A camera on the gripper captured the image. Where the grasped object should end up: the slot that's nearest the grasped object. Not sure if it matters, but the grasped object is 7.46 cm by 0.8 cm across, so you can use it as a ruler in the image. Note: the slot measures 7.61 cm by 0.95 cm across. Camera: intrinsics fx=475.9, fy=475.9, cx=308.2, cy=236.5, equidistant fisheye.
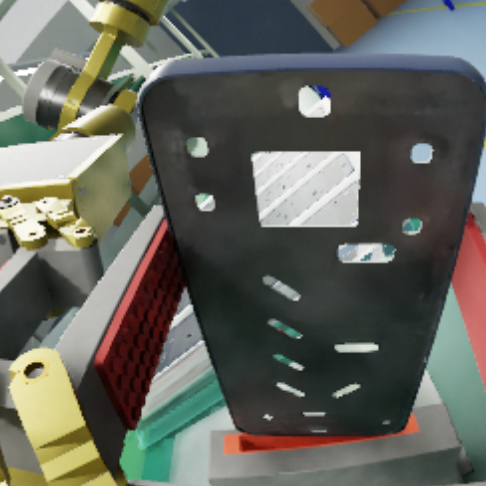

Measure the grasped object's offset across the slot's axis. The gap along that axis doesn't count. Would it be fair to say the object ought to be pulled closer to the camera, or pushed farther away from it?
pushed
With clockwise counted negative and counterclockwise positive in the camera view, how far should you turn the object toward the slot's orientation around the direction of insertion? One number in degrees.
+7°
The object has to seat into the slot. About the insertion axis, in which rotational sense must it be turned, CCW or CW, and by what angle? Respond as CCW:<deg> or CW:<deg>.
CCW:7
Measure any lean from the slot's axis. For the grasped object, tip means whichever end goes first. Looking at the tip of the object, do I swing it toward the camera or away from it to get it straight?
Toward
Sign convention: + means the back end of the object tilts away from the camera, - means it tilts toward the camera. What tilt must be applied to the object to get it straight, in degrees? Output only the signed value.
+10
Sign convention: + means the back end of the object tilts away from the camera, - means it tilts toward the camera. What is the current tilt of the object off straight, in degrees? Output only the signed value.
-10
